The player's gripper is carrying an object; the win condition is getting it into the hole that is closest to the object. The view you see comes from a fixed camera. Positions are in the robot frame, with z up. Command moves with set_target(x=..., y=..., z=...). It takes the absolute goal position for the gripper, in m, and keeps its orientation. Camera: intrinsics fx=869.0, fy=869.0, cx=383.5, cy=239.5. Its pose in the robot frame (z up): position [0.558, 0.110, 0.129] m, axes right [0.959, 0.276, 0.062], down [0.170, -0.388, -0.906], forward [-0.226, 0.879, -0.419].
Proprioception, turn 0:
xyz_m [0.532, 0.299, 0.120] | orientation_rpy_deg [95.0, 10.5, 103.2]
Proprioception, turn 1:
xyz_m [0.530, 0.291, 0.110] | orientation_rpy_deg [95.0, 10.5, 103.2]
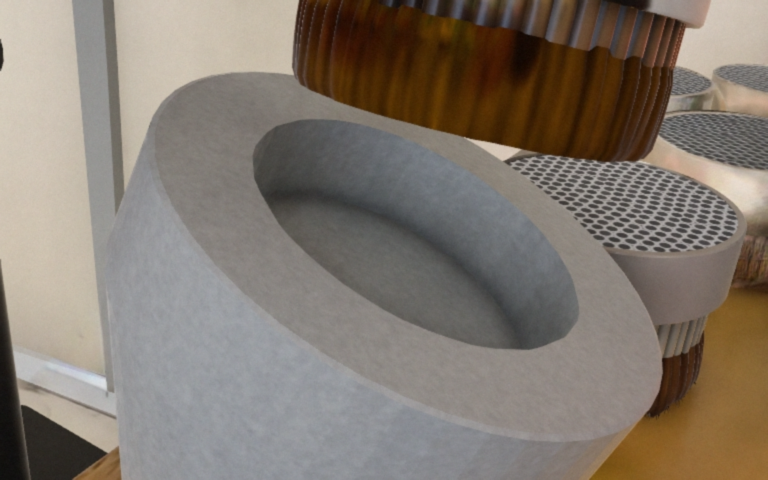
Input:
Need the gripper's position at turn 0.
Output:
[0.532, 0.299, 0.120]

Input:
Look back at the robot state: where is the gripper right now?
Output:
[0.530, 0.291, 0.110]

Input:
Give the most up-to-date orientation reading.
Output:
[95.0, 10.5, 103.2]
